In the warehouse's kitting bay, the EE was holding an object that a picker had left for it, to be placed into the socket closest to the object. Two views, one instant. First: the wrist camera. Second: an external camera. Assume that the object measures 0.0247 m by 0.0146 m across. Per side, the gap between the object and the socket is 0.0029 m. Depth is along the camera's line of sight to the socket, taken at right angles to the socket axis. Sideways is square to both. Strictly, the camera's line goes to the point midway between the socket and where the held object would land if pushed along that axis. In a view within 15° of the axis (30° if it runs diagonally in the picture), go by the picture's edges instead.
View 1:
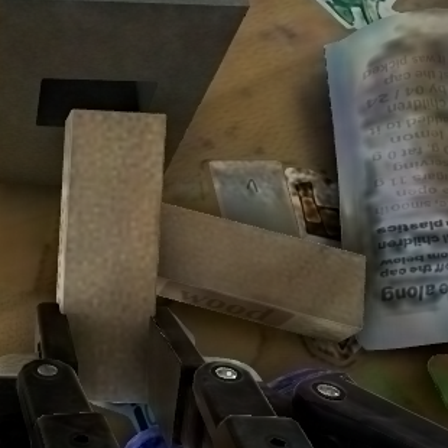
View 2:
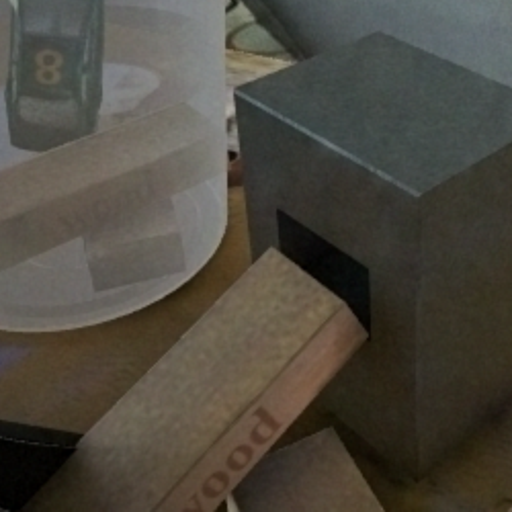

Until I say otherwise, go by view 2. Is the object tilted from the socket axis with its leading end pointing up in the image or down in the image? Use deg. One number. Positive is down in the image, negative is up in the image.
-16
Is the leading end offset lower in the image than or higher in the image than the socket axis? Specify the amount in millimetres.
2.7 mm lower
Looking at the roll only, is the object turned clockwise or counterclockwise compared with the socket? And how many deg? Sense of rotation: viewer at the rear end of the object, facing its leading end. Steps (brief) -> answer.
Across its leading end, its midline runs from (285, 262) to (358, 319)
Matched to the socket, that would run from (285, 262) to (358, 319)
So it's rolled about 0°
Final answer: 0°
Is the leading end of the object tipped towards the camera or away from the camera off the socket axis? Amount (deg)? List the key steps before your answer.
If it were straight, the object would be seen about 62° from end-on
It's seen about 83° from end-on
Its rear end leans 83 - 62 = 21° away from the camera, so its leading end points towards the camera
Final answer: 21° towards
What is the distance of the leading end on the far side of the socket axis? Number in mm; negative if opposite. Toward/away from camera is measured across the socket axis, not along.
-4.3
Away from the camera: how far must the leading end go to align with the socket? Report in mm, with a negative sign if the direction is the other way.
4.3
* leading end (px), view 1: (114, 116)
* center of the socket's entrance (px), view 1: (94, 105)
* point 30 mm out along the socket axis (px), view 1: (100, 201)
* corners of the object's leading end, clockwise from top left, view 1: (71, 108), (167, 113), (153, 124), (65, 119)
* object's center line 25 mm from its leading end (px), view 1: (109, 210)
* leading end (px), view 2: (320, 289)
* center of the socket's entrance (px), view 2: (322, 273)
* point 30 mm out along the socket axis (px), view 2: (204, 344)
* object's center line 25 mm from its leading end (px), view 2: (233, 382)
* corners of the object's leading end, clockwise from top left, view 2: (271, 244), (345, 301), (370, 336), (298, 279)
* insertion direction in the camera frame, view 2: [0.68, -0.35, 0.64]
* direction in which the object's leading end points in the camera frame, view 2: [0.65, -0.68, 0.35]
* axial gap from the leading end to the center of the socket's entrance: 4.7 mm
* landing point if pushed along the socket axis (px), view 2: (337, 279)
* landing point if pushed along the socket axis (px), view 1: (113, 102)
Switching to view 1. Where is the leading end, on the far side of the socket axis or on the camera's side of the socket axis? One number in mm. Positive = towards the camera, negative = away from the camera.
0.2
